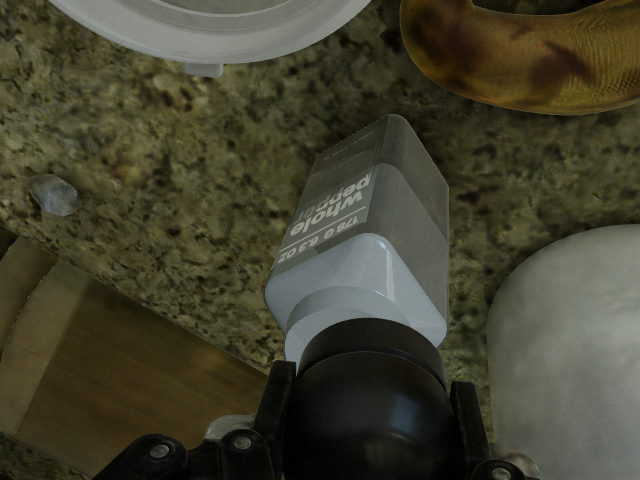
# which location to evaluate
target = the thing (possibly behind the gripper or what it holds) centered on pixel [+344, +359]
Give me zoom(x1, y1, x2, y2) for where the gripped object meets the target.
zoom(210, 180, 510, 480)
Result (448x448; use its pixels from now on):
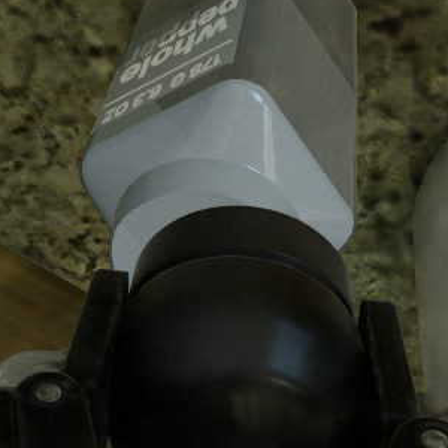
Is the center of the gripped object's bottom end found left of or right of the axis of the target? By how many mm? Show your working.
Leading end at [241, 290], target at [201, 267]
Gap along the axis ≈ 4.4 mm
Pushed straight on, it lands at [243, 276]
Its miss has a component of 42.8 px right
Scale that way ≈ 4.55 px/mm
Offset = 42.8 / 4.55 = 9.4 mm
=> 9.4 mm right
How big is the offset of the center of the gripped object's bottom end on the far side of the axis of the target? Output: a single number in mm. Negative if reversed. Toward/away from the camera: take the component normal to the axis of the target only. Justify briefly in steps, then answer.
Leading end at [241, 290], target at [201, 267]
Gap along the axis ≈ 4.4 mm
Pushed straight on, it lands at [243, 276]
Its miss has a component of 1.2 px farther from the camera
Scale that way ≈ 3.35 px/mm
Offset = 1.2 / 3.35 = 0.4 mm
=> +0.4
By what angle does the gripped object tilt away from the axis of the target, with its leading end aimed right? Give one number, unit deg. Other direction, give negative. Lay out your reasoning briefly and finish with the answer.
Leading end at [241, 290]
30 mm back along its center line: [235, 401]
If it were straight, that would be at [226, 401]
The difference has a component of 9.5 px right
At about 5.31 px/mm, that's 9.5 / 5.31 = 1.8 mm
Its back end leans asin(1.8 / 30) = 3° that way, so its leading end points left
=> -3
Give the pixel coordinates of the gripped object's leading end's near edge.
[256, 204]
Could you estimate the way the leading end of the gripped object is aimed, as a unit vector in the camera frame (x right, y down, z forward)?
[0.10, -0.53, 0.84]
